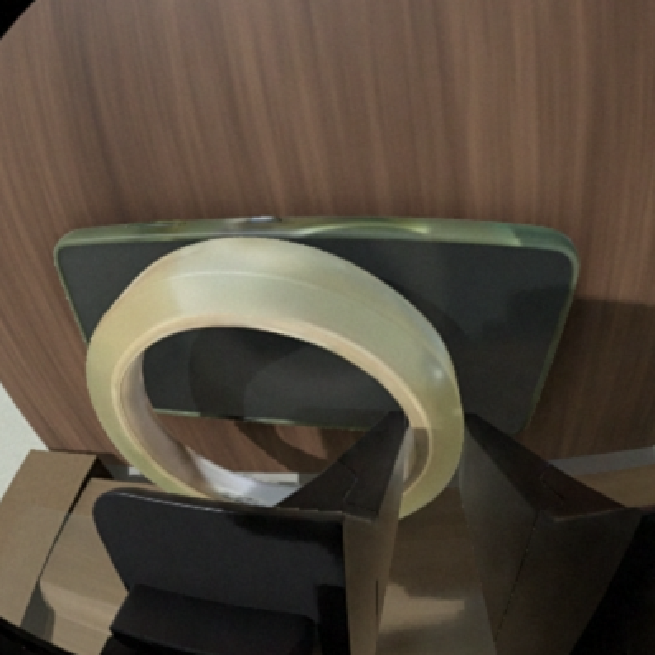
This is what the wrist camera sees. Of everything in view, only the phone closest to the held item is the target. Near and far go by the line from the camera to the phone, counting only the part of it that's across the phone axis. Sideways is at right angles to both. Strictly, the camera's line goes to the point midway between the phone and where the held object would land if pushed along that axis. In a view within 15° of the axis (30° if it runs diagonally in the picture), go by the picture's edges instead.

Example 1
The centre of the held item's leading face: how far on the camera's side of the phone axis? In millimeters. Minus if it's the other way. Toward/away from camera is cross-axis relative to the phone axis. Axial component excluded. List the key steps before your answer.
Leading end at (268, 407), phone at (289, 346)
Gap along the axis ≈ 20.5 mm
Pushed straight on, it lands at (284, 360)
Its miss has a component of 14.7 px away from the camera
Scale that way ≈ 2.47 px/mm
Offset = 14.7 / 2.47 = 6.0 mm
So: -6.0
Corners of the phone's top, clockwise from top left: (46, 242), (589, 246), (526, 439), (115, 413)
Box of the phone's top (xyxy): [46, 242, 589, 439]
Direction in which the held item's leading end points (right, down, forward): [0.00, -0.63, 0.78]
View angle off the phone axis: 40°
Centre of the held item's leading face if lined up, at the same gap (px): (273, 393)
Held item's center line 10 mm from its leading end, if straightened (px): (260, 434)
